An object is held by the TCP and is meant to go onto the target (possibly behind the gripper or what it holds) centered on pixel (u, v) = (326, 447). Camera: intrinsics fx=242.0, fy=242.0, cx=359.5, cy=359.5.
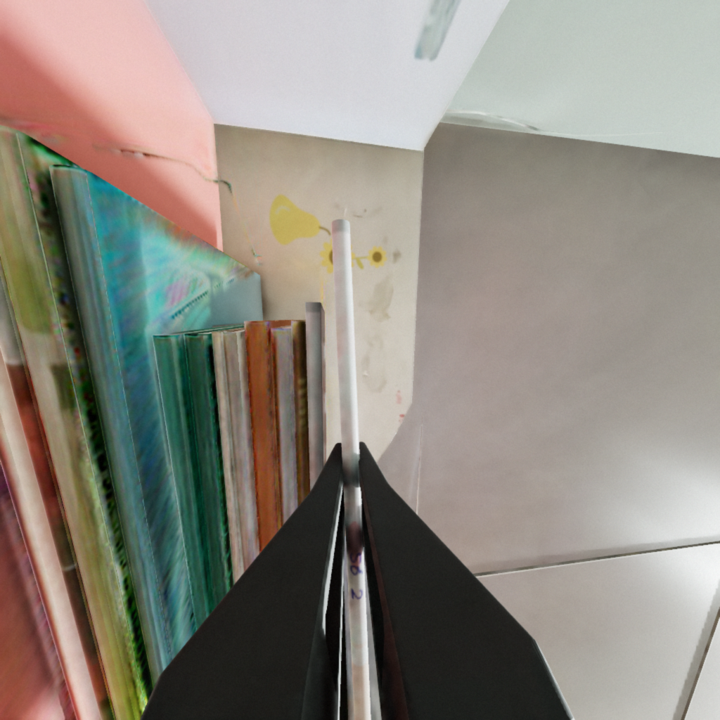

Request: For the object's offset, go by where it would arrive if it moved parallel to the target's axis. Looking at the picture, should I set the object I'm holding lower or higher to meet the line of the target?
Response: lower
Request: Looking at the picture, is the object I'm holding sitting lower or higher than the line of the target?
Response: higher
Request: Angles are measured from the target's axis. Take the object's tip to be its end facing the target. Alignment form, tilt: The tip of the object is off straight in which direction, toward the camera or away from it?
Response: The tip is off straight by 5.2° away from the camera.
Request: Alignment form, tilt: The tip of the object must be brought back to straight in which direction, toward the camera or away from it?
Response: The tip must be brought back 5.2° toward the camera.
